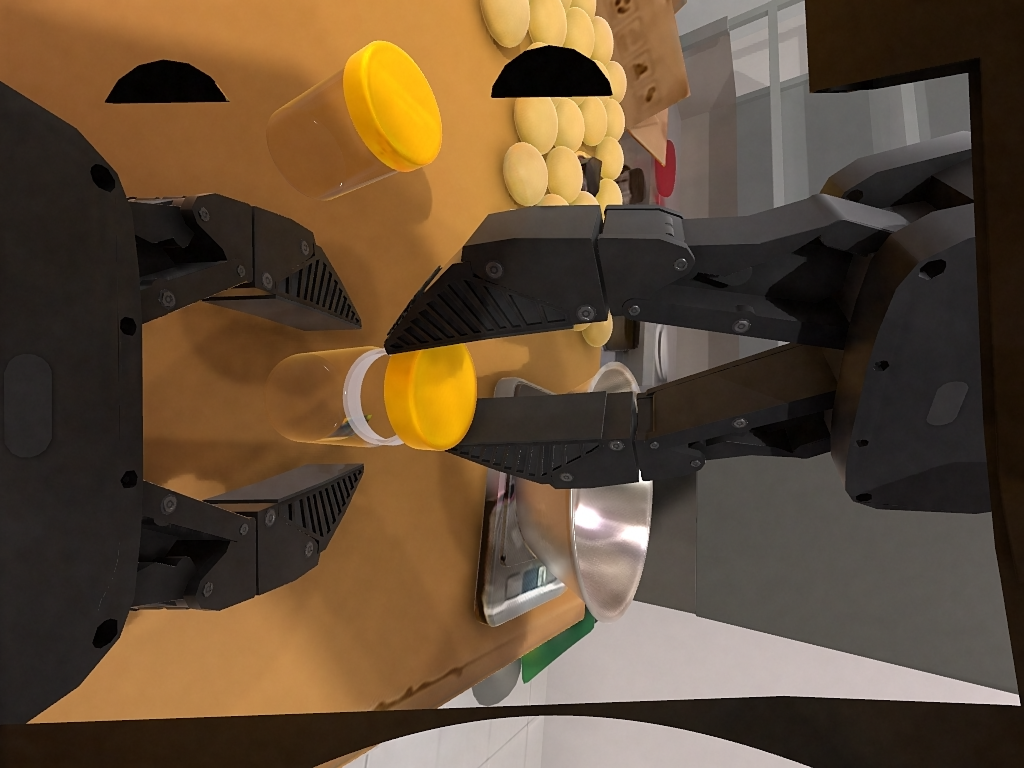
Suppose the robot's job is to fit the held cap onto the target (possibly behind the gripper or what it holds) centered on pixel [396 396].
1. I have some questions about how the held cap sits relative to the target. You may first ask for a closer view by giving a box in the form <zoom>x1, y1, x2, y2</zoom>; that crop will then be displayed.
<zoom>300, 300, 500, 500</zoom>
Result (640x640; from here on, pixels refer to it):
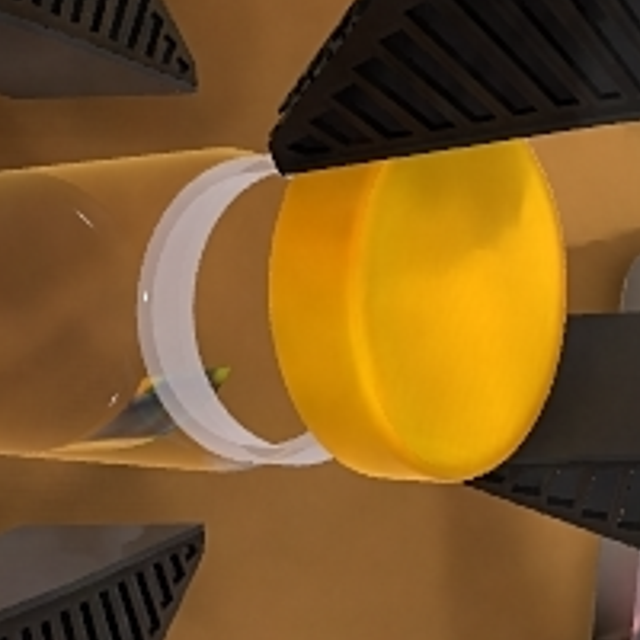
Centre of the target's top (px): [309, 308]
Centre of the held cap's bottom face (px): [392, 287]
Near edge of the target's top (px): [177, 311]
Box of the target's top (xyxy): [180, 152, 415, 463]
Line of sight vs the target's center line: 43°
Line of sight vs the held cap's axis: 53°
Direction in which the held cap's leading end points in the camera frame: [-0.90, 0.01, 0.43]
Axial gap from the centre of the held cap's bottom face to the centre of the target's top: 14.0 mm
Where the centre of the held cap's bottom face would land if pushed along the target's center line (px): [310, 289]
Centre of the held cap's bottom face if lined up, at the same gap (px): [391, 307]
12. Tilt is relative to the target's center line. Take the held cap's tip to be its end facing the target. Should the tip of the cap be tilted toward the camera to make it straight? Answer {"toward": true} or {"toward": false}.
{"toward": false}
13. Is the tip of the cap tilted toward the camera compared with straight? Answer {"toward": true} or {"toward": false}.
{"toward": true}
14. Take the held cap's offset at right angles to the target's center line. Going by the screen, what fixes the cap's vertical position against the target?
Bring it lower
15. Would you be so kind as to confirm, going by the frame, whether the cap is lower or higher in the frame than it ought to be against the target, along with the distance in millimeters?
Higher, 2.3 mm
